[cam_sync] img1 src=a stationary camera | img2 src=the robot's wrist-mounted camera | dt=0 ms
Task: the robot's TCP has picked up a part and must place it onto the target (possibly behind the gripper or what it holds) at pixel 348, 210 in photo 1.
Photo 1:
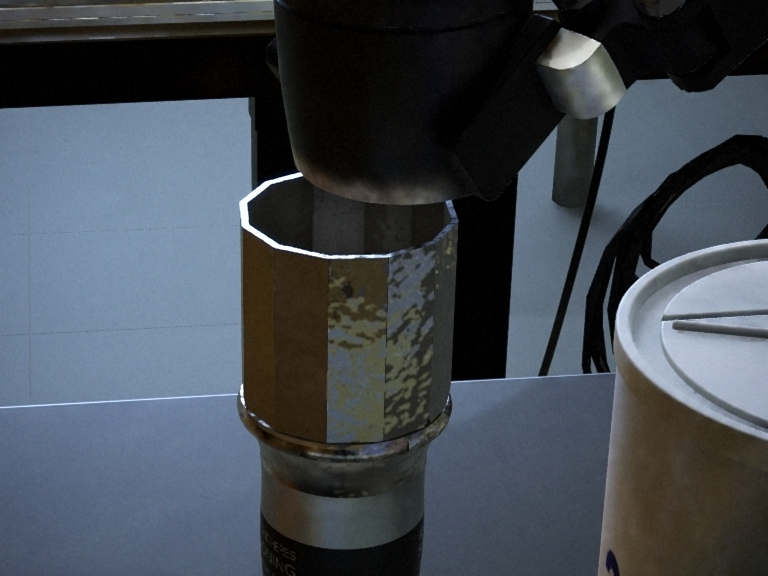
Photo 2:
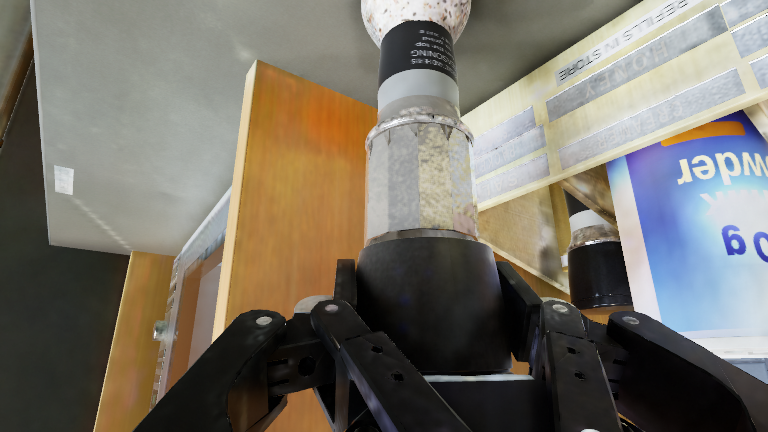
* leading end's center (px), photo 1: (403, 158)
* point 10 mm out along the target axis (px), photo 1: (349, 170)
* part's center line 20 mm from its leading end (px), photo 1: (403, 79)
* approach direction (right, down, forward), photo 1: [-0.03, 0.89, 0.45]
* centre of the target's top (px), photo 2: (421, 246)
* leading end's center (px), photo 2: (424, 252)
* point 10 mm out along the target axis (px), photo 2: (422, 269)
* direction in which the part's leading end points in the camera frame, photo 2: [-0.01, -0.96, 0.29]
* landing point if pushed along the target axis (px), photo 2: (424, 233)
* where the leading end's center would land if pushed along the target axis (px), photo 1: (402, 188)
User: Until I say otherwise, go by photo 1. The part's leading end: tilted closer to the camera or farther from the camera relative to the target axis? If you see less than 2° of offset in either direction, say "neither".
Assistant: farther
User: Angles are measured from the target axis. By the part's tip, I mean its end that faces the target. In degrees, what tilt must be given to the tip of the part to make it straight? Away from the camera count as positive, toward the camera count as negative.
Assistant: -2°
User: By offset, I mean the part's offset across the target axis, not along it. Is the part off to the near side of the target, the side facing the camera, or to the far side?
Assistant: far
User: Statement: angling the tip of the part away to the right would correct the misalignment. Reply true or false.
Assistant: false
